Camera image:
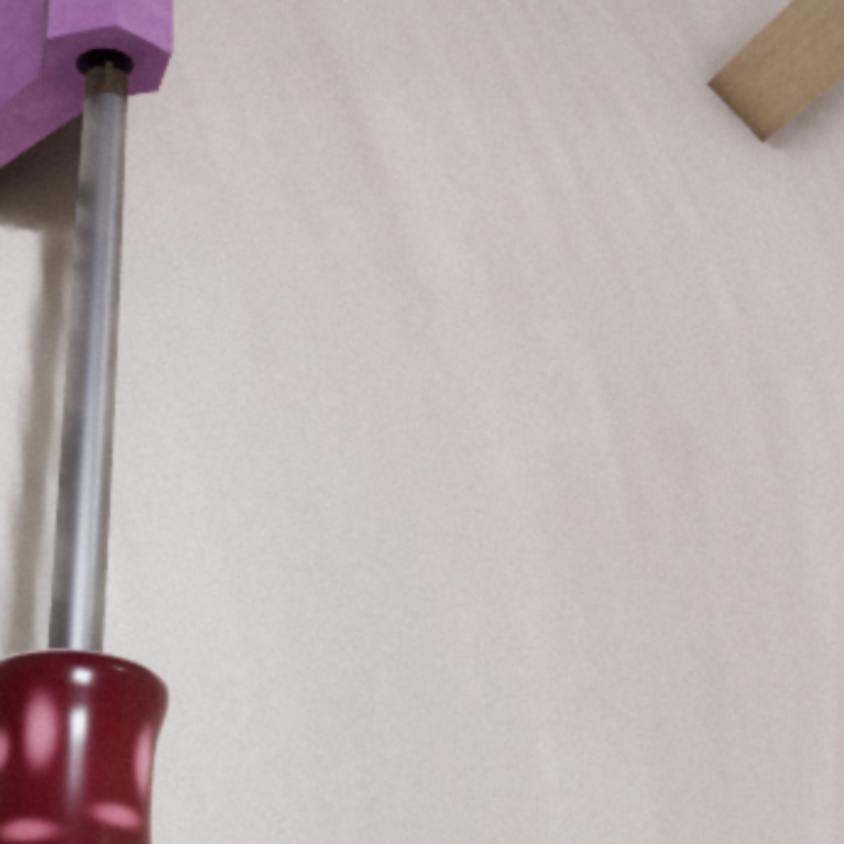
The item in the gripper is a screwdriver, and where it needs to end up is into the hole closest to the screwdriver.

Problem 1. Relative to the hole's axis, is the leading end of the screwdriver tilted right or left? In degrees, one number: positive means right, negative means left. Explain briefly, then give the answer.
Leading end at (107, 69)
50 mm back along its center line: (95, 296)
If it were straight, that would be at (97, 332)
The difference has a component of 3.5 px left
At about 8.22 px/mm, that's 3.5 / 8.22 = 0.4 mm
Its tail end leans asin(0.4 / 50) = 0° that way
Answer: 0
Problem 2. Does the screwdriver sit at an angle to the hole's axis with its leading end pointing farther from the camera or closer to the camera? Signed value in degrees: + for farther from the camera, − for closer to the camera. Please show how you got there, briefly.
If it were straight, the screwdriver would be seen about 47° from end-on
It's seen about 37° from end-on
Its tail end leans 47 - 37 = 10° closer to the camera, so its leading end points farther from the camera
Answer: 10
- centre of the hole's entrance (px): (104, 64)
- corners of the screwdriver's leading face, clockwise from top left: (83, 67), (110, 53), (131, 72), (104, 85)
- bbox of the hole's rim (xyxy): [75, 48, 134, 80]
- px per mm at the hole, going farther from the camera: 4.0
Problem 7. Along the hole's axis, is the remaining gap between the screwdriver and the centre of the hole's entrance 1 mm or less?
yes
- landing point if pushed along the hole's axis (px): (107, 65)
